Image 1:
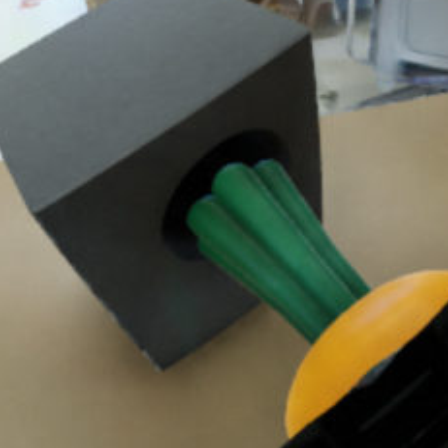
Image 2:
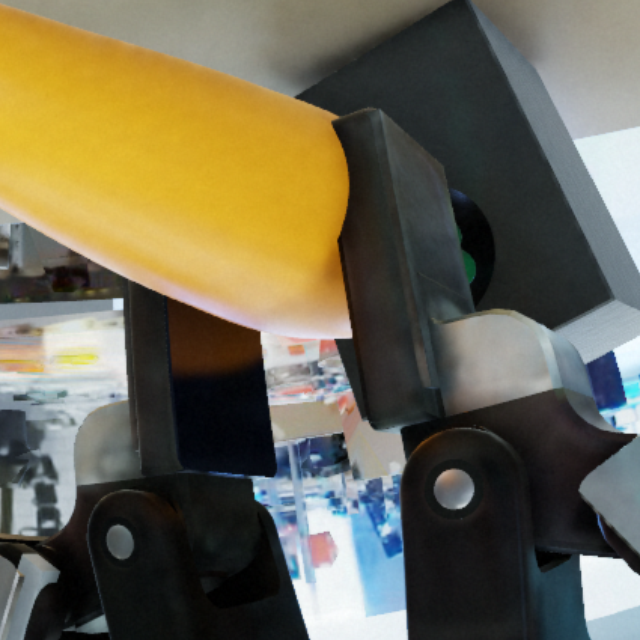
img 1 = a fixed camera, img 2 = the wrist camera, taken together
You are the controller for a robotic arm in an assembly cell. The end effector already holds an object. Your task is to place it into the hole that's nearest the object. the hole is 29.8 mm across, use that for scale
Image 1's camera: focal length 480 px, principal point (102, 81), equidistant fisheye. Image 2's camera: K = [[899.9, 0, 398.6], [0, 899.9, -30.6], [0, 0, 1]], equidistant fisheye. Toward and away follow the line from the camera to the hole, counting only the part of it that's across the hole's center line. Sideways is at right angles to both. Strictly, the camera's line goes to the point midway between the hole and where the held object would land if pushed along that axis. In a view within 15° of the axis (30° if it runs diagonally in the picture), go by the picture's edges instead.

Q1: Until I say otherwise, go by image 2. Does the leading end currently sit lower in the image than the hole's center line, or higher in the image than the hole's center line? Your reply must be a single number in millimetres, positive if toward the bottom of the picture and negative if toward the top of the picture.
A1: 1.4

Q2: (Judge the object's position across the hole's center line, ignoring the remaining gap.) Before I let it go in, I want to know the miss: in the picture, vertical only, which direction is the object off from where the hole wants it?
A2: Down

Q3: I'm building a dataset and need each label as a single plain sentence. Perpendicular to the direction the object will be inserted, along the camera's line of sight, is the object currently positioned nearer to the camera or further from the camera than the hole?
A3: It is positioned nearer to the camera.

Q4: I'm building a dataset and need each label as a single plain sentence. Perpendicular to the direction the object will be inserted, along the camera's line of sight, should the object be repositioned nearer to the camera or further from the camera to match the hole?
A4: It should be repositioned further from the camera.

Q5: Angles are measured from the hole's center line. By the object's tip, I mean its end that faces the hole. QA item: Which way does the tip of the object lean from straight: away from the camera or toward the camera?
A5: The tip leans 8° away from the camera.

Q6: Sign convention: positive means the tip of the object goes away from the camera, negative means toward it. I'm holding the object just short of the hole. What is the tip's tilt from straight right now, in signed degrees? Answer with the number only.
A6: 8
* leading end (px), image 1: (234, 203)
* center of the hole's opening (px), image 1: (231, 199)
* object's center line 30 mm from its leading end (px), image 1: (343, 320)
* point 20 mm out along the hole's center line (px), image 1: (304, 267)
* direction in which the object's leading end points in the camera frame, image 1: [-0.31, -0.36, 0.88]
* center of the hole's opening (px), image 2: (422, 259)
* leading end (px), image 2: (425, 268)
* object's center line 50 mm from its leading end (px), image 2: (311, 227)
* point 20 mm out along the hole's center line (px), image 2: (372, 239)
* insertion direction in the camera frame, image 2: [0.45, 0.44, 0.78]
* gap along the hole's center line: 3.2 mm
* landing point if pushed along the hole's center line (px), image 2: (432, 271)
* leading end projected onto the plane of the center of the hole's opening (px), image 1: (223, 192)
